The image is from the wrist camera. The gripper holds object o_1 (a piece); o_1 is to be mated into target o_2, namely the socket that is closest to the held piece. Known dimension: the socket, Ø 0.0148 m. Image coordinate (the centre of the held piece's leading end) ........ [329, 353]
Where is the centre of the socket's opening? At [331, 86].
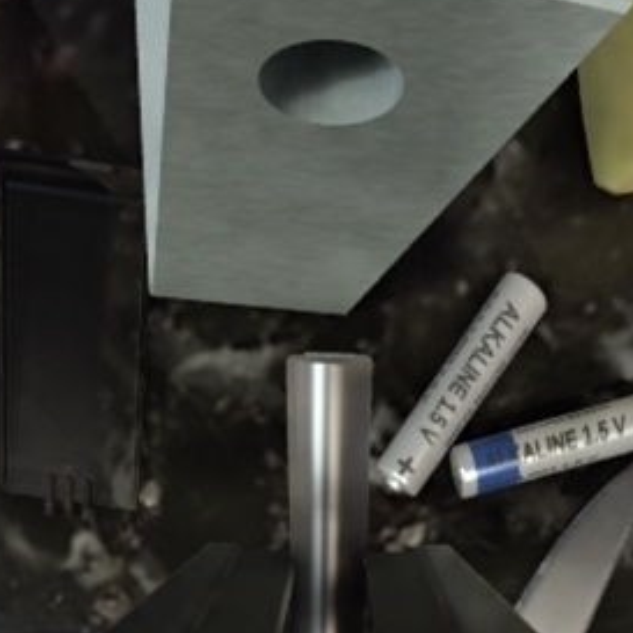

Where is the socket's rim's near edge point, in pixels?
[331, 39]
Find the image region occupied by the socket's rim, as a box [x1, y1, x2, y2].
[257, 39, 403, 124]
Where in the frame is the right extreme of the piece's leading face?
[372, 354]
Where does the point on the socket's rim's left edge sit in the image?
[257, 83]
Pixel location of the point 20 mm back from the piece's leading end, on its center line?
[328, 526]
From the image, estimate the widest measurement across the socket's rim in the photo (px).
146
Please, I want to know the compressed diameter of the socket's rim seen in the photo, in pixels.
85
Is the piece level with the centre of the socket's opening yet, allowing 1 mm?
No
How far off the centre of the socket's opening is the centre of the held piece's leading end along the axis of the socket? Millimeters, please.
22.9 mm
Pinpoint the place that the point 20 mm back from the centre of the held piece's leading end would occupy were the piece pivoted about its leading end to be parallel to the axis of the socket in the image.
[326, 529]
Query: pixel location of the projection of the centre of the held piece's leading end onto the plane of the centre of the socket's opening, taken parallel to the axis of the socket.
[333, 121]
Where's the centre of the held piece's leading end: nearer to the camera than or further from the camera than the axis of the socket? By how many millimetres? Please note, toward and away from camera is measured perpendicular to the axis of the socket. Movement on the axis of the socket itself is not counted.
6.7 mm further
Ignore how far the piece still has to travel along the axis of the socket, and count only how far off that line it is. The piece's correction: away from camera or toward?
Toward the camera.
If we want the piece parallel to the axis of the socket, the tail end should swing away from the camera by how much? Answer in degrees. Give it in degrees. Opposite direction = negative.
-12
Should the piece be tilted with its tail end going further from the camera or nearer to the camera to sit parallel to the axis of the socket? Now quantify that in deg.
12° nearer
